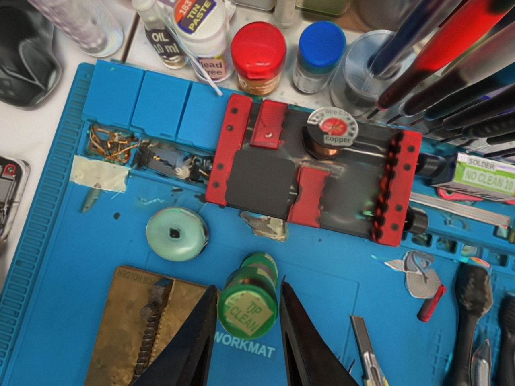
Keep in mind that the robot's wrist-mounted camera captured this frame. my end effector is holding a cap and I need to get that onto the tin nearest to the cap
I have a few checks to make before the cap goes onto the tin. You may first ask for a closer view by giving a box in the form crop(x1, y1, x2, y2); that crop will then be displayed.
crop(190, 240, 290, 340)
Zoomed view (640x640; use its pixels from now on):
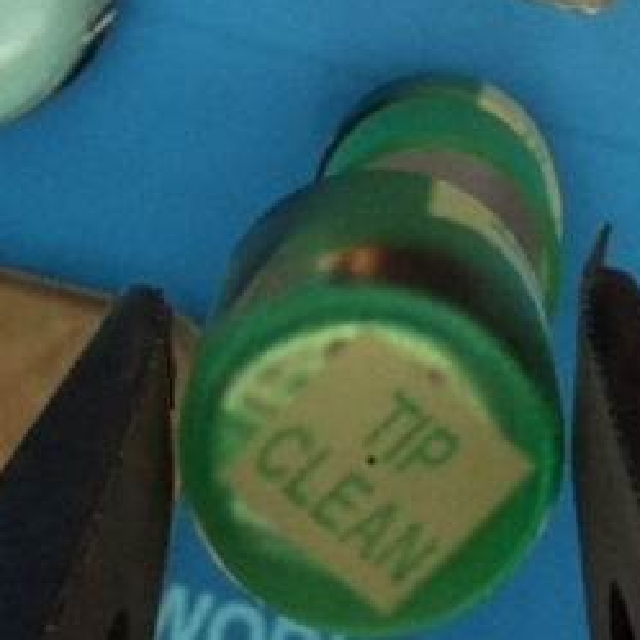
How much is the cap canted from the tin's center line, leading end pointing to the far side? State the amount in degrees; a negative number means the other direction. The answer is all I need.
-4
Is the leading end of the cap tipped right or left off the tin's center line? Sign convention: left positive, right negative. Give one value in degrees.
3
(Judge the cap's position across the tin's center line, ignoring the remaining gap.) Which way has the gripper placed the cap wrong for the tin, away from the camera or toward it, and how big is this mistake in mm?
Away from the camera, 1.1 mm.
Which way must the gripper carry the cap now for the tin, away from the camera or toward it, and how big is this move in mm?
Toward the camera, 1.1 mm.
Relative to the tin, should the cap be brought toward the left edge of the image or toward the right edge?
It should be brought toward the right edge.
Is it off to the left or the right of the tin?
left
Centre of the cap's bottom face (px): [377, 335]
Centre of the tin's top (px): [430, 267]
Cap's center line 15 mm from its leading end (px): [372, 443]
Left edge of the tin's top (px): [300, 249]
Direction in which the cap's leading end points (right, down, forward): [-0.02, -0.01, 1.00]
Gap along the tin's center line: 13.4 mm
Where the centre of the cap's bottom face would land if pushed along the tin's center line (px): [387, 272]
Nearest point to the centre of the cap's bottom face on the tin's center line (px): [426, 329]
